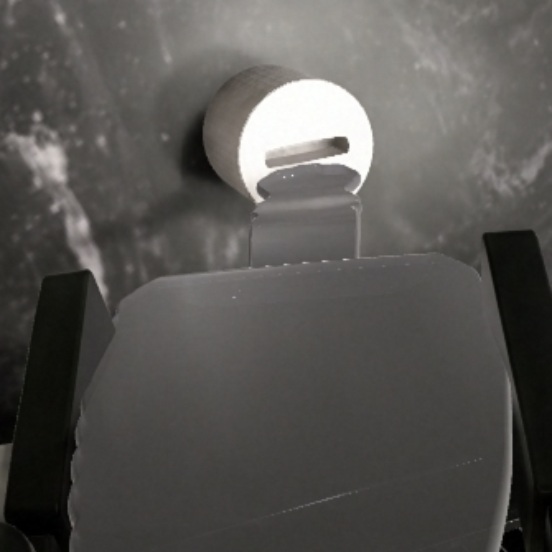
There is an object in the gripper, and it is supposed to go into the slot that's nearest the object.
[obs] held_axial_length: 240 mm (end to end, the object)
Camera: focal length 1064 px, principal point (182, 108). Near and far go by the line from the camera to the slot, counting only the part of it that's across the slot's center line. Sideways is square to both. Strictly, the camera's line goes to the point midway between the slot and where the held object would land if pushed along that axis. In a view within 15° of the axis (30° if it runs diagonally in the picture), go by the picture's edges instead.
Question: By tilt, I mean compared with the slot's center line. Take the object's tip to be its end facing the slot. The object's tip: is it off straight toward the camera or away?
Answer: Away, by 22°.
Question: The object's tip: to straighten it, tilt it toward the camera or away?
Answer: Toward, by 22°.
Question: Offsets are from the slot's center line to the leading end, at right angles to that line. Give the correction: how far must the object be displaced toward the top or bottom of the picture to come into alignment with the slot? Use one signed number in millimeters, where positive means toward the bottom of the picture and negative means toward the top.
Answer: -4 mm
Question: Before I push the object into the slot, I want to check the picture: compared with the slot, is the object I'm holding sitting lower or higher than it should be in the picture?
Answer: lower
